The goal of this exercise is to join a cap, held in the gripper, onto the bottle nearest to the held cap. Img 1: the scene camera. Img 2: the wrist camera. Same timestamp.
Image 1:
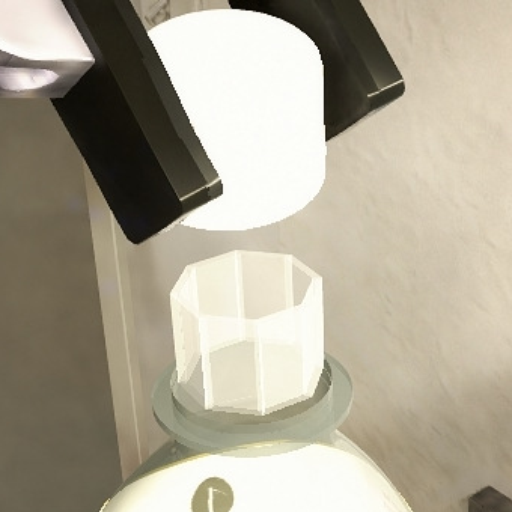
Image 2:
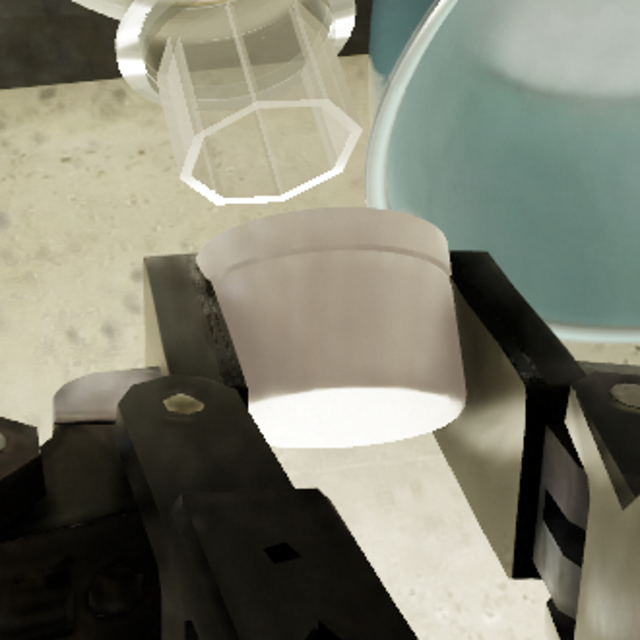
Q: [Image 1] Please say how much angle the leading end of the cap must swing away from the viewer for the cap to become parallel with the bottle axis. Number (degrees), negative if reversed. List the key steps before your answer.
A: If it were straight, the cap would be seen about 65° from end-on
It's seen about 53° from end-on
Its rear end leans 65 - 53 = 12° toward the viewer, so its leading end points away from the viewer
Final answer: -12

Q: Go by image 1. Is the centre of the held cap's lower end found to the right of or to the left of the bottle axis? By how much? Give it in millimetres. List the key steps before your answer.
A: Leading end at (229, 170), bottle at (245, 284)
Gap along the axis ≈ 17.9 mm
Pushed straight on, it lands at (234, 272)
Its miss has a component of 10.3 px to the left
Scale that way ≈ 6.35 px/mm
Offset = 10.3 / 6.35 = 1.6 mm
Final answer: Left, 1.6 mm

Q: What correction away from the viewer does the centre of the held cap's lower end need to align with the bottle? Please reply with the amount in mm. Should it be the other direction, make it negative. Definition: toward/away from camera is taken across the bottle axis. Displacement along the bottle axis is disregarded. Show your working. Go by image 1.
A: Image 1: leading end at (229, 170), bottle at (245, 284)
Image 2: leading end at (319, 254), bottle at (270, 154)
Let g be the gap along the axis, d the offset away from image 1's camera, and s the offset to the right in image 1
s ≈ -1.6 mm
In image 1 it looks 17.5 mm out along the axis: 0.87 g + 0.5 d = 17.5
In image 2 it looks 13.0 mm out along the axis: 0.84 g - 0.33 d + 0.43 s = 13.0
Solving: g = 17.8 mm, d = 3.9 mm
Final answer: -3.9
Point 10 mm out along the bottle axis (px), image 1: (243, 228)
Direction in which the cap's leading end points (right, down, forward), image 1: [-0.02, 0.71, 0.71]
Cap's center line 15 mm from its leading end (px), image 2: (332, 378)
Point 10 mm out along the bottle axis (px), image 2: (288, 219)
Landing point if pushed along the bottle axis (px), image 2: (283, 133)
